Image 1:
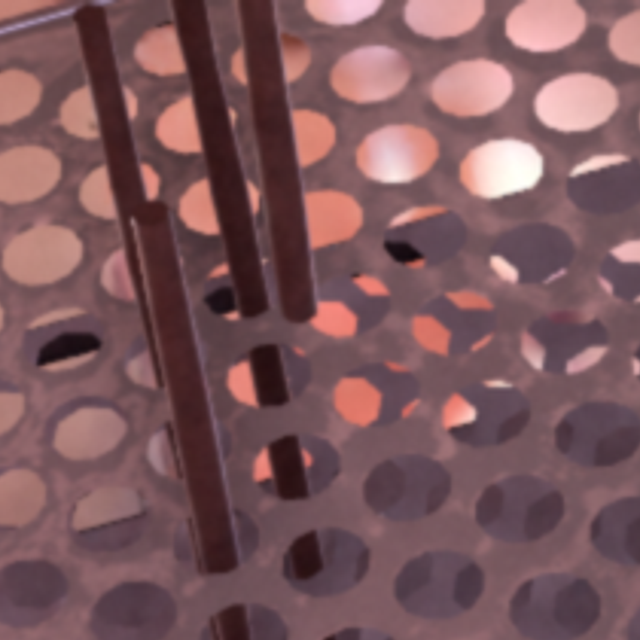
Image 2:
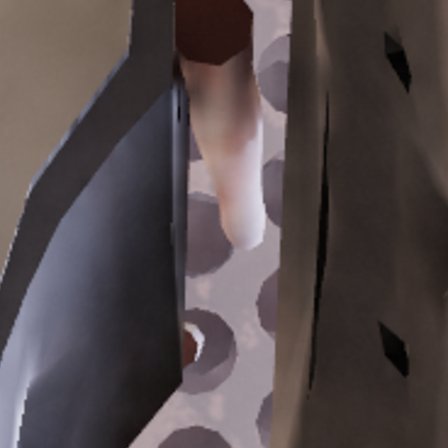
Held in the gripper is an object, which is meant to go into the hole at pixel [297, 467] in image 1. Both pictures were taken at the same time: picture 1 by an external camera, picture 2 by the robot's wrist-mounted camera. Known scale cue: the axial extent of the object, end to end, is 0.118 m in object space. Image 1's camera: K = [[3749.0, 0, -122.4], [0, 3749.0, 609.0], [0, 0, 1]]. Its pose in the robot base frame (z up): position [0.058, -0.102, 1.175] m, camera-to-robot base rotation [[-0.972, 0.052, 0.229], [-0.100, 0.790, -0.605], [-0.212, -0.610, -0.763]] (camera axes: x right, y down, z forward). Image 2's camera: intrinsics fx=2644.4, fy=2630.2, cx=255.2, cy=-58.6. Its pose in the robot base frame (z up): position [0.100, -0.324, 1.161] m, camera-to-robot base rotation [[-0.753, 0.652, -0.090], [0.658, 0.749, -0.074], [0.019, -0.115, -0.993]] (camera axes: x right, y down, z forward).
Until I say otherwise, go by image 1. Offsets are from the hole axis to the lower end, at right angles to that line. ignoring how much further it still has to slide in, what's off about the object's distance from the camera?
it's too close
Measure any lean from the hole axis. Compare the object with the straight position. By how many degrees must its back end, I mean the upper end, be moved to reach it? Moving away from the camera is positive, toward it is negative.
-4°
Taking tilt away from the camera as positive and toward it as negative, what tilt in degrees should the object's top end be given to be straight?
-4°
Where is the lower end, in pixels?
(299, 310)
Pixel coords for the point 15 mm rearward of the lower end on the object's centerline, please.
(281, 181)
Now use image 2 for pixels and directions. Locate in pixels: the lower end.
(245, 231)
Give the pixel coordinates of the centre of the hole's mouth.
(195, 234)
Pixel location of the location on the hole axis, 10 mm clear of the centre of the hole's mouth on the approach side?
(195, 234)
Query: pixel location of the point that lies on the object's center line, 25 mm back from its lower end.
(241, 207)
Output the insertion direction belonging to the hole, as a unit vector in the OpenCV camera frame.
[-0.02, 0.11, 0.99]
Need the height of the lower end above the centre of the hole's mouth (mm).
24.3
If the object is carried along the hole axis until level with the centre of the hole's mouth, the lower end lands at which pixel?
(241, 232)
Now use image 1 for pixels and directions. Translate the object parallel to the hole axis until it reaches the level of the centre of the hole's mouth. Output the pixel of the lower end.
(333, 487)
